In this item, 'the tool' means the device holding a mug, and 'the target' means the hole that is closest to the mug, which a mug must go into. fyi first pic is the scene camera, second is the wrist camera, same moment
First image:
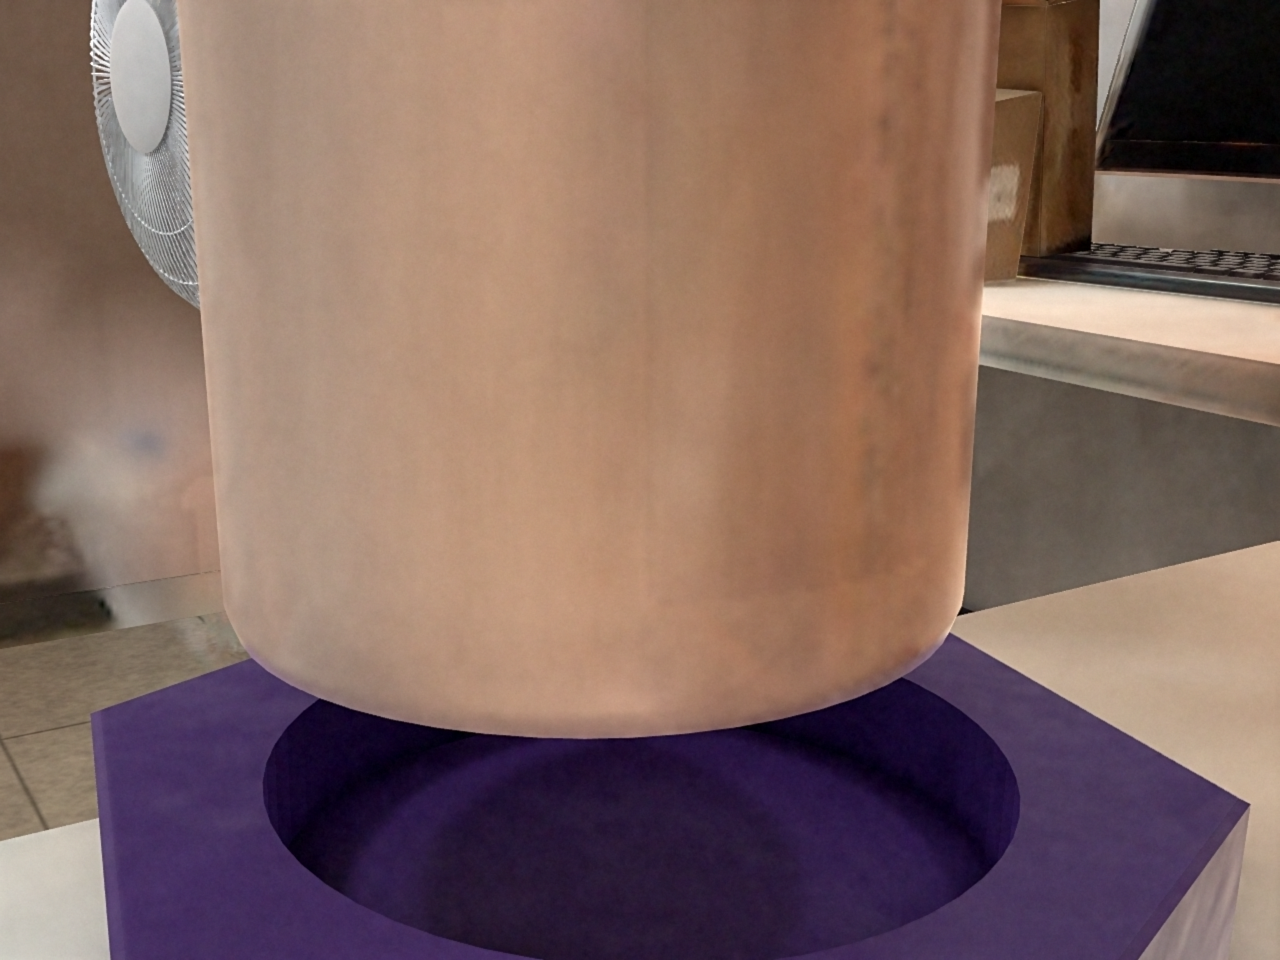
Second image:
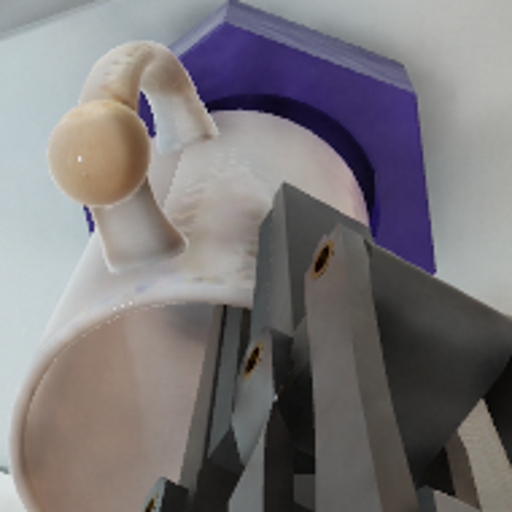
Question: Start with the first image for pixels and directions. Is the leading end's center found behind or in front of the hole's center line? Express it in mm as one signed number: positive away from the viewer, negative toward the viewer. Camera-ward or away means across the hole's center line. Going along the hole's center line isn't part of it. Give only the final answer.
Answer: 3
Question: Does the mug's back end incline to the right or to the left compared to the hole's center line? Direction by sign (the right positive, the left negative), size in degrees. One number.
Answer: -1
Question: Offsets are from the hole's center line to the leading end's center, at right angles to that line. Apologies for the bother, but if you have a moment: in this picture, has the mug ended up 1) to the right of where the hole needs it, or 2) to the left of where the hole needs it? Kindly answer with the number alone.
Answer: 2
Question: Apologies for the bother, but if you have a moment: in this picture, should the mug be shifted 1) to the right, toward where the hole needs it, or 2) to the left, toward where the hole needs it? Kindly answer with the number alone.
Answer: 1
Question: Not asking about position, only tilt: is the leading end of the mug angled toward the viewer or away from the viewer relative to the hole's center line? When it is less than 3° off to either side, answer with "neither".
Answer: neither
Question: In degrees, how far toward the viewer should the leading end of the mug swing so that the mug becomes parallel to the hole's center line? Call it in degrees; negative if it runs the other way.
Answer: 0
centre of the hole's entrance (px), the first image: (641, 751)
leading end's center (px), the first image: (596, 598)
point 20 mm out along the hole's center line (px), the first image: (646, 588)
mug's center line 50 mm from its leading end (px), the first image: (593, 152)
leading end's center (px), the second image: (239, 225)
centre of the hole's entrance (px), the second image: (256, 210)
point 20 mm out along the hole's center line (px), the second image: (254, 240)
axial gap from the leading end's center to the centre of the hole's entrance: 18 mm
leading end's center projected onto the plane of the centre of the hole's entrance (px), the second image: (242, 198)
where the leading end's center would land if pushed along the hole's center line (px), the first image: (594, 739)
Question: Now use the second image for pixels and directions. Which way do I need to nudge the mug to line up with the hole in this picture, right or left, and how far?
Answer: Right, 5 mm
